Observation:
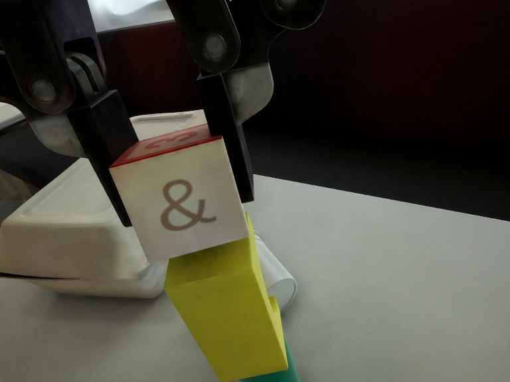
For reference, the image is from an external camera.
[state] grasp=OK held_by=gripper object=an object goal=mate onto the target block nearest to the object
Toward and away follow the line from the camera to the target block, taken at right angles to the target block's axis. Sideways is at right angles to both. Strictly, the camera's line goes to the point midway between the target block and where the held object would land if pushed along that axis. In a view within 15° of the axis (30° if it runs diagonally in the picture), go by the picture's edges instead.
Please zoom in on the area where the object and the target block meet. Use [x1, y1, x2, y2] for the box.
[150, 90, 370, 310]
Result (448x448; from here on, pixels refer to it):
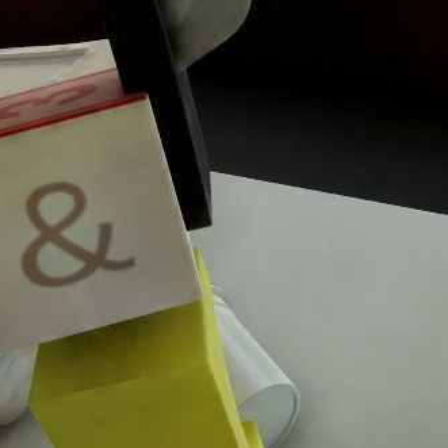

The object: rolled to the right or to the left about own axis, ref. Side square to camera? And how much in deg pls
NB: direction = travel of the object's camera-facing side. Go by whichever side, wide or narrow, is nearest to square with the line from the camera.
10° left

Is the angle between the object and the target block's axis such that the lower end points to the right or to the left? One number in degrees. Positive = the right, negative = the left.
-4

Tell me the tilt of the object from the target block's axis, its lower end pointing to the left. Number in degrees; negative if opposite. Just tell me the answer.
4

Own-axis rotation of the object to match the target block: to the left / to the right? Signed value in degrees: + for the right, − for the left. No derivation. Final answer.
-6

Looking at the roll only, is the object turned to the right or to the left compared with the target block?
Right

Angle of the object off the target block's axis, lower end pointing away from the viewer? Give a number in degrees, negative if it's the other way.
-12

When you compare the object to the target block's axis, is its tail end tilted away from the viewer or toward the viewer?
Away

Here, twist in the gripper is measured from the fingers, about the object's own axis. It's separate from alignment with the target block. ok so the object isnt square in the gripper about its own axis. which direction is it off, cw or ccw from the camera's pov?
ccw

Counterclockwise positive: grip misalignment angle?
+8°

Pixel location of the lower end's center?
(104, 281)

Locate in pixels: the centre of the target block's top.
(120, 317)

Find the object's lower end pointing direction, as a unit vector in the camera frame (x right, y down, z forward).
[0.23, 0.90, 0.37]

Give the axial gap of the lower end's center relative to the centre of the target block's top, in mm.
8

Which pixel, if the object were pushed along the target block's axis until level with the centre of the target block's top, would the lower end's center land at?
(119, 316)

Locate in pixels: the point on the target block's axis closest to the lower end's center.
(104, 282)
